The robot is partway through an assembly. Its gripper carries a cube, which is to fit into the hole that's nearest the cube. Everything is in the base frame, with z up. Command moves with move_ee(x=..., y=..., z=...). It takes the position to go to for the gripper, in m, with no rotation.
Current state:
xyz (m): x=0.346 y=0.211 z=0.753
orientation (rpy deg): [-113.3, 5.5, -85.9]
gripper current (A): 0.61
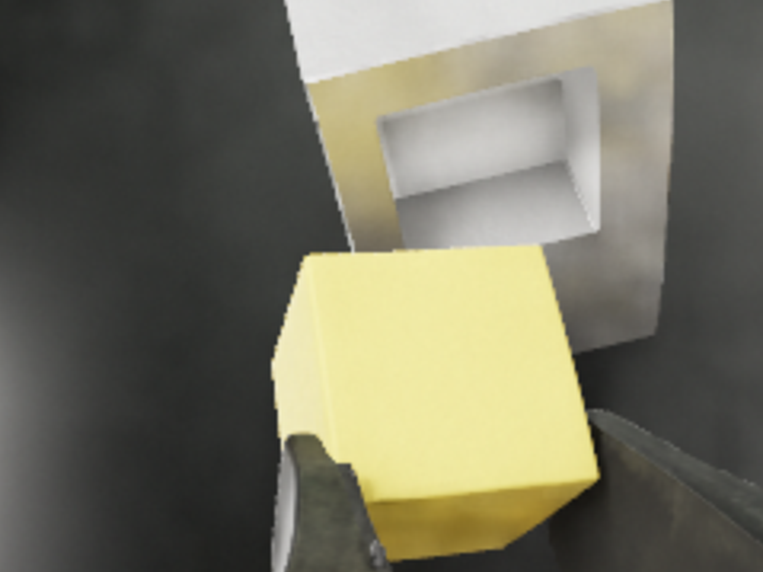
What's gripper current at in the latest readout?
0.61 A
